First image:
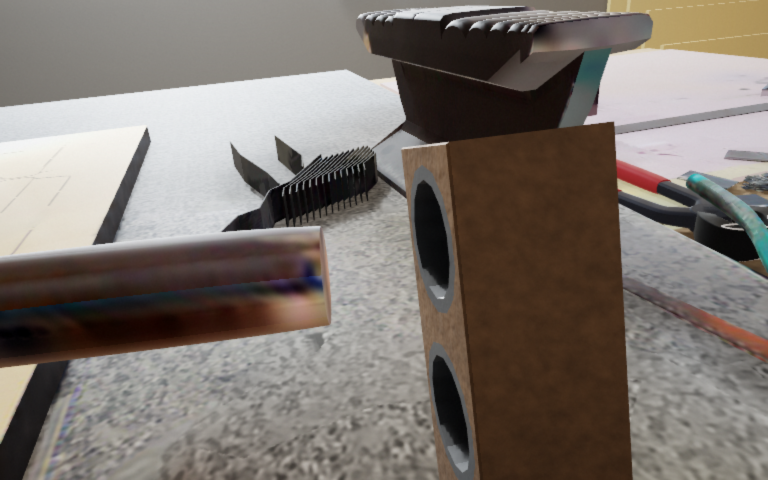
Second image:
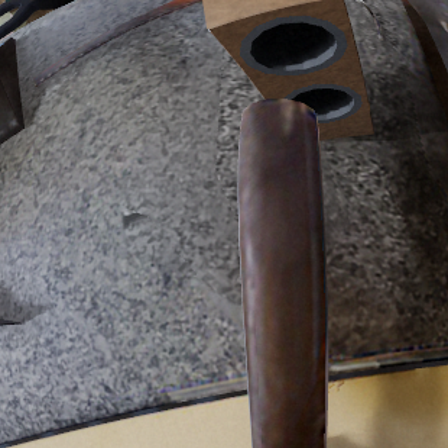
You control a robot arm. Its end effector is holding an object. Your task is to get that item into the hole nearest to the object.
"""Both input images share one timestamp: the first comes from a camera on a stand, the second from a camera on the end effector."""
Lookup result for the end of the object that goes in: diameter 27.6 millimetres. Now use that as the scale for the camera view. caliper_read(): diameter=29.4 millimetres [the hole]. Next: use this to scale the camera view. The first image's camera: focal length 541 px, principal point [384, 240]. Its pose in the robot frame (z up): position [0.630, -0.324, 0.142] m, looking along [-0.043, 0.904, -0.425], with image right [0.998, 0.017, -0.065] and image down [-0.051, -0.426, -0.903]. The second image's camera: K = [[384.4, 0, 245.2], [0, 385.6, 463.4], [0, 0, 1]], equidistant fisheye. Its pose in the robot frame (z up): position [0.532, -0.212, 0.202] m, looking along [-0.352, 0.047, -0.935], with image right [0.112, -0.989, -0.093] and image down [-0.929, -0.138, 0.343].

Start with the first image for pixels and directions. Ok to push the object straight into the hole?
Not yet. Swing the object's tail end 3° toward the bottom of the picture and 6° toward the viewer, pivoting on its leading end. Move the object 4.7 mm toward the top of the picture and 12.3 mm toward the viewer. Then slide it straight in.
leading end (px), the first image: [327, 275]
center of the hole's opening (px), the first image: [430, 239]
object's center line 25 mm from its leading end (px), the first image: [229, 285]
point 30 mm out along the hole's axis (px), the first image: [306, 259]
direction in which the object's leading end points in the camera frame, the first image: [0.99, -0.10, 0.07]
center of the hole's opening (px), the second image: [293, 48]
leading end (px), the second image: [279, 116]
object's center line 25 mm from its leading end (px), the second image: [280, 176]
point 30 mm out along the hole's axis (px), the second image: [308, 111]
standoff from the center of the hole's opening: 25.2 mm
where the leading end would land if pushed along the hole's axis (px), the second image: [268, 65]
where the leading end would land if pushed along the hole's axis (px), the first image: [421, 260]

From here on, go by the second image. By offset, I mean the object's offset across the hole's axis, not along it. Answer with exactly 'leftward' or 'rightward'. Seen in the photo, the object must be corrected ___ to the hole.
rightward

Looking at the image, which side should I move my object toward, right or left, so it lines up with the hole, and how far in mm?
Right, 9.8 mm

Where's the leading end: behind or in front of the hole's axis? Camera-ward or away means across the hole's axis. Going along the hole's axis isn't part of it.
behind

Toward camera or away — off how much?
8.8 mm away from the camera.

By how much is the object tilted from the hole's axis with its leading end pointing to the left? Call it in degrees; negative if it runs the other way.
-6

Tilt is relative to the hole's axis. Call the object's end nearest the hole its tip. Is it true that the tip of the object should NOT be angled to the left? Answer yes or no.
no
